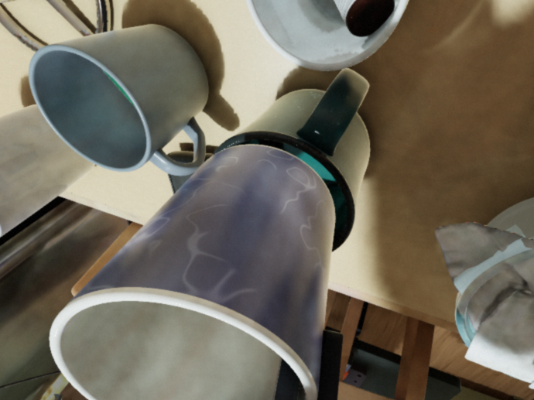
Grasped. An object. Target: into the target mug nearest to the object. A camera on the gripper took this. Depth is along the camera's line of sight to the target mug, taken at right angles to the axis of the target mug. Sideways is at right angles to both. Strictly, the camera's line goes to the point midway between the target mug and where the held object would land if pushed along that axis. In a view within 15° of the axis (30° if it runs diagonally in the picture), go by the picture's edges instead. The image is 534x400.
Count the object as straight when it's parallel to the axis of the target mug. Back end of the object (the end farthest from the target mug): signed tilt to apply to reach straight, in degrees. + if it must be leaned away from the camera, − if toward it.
10°
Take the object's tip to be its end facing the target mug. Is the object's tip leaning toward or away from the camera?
It's leaning away from the camera.
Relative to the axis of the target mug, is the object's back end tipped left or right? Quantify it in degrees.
Right, 5°
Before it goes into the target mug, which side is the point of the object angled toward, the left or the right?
It's angled toward the left.
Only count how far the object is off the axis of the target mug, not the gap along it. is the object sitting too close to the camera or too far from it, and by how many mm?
too close to the camera, 30 mm
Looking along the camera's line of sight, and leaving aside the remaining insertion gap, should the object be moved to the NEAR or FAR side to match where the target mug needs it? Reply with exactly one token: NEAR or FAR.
FAR
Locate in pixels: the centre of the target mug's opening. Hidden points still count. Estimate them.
(277, 205)
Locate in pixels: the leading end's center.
(262, 212)
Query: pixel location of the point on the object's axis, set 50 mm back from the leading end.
(231, 281)
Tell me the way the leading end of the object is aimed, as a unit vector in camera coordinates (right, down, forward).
[0.12, -0.55, 0.82]
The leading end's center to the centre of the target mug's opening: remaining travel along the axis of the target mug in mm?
41 mm
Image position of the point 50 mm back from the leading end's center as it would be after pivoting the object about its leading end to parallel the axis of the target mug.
(214, 287)
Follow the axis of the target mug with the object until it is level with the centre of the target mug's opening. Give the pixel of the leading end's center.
(289, 171)
